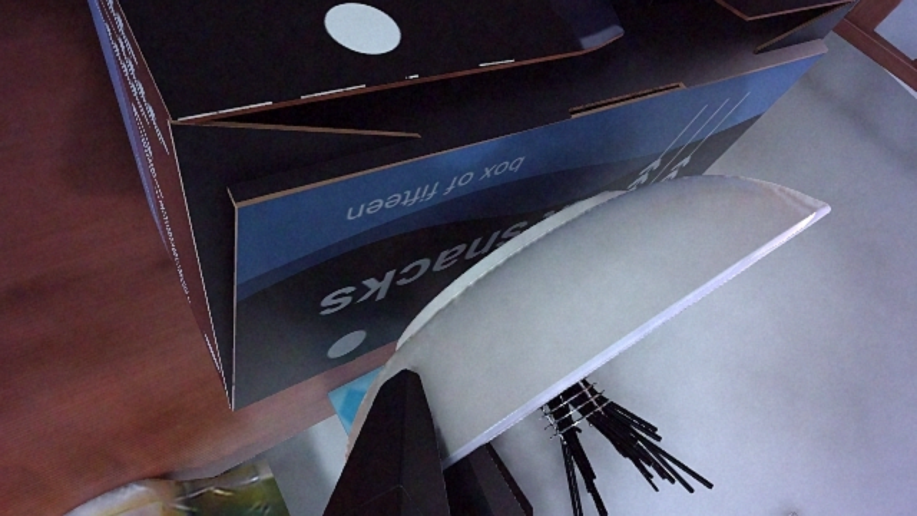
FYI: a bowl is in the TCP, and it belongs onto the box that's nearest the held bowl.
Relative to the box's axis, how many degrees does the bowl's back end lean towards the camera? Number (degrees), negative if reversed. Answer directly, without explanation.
-1
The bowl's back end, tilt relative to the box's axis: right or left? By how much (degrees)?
right, 1°
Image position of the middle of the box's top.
(545, 224)
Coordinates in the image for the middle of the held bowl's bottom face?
(517, 282)
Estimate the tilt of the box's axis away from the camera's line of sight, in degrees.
74°
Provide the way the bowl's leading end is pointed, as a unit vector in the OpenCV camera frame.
[-0.53, -0.79, 0.30]
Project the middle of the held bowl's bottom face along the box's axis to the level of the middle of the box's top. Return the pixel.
(500, 257)
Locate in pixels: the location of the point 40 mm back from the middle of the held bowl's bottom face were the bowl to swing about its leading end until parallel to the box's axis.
(581, 378)
